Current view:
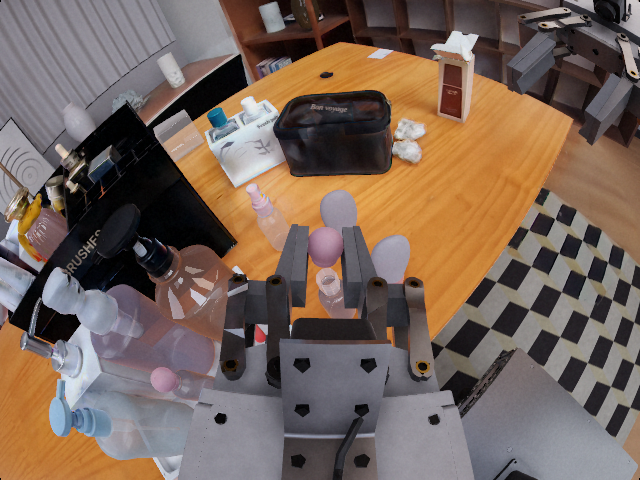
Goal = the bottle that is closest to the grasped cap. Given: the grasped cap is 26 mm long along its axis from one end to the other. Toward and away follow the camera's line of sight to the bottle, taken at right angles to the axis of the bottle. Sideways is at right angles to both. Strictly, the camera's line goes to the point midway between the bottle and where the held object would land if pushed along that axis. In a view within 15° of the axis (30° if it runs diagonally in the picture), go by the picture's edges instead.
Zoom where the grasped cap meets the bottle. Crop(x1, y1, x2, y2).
crop(280, 210, 380, 310)
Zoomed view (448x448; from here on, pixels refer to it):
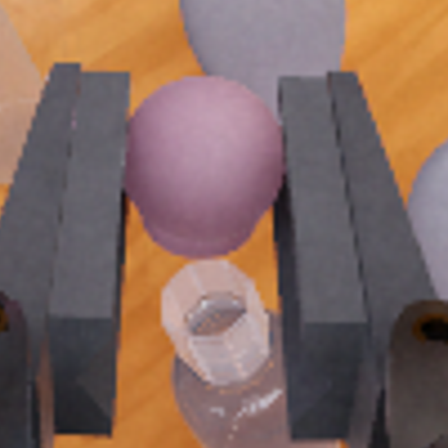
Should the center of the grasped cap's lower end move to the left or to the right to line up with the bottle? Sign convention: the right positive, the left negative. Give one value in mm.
-5.4
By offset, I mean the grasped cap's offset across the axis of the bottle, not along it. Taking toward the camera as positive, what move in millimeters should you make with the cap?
-4.3 mm
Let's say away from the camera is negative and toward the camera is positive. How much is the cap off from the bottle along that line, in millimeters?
+4.3 mm
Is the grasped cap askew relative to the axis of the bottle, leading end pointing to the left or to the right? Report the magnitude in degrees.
16 degrees left
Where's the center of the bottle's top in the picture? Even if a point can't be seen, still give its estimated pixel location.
[205, 299]
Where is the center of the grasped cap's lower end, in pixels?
[199, 211]
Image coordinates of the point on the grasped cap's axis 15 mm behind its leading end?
[203, 150]
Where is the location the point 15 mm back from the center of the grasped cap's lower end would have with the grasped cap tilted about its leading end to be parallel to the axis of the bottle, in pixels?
[178, 163]
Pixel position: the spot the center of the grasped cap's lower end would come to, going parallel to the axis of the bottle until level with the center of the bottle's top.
[240, 306]
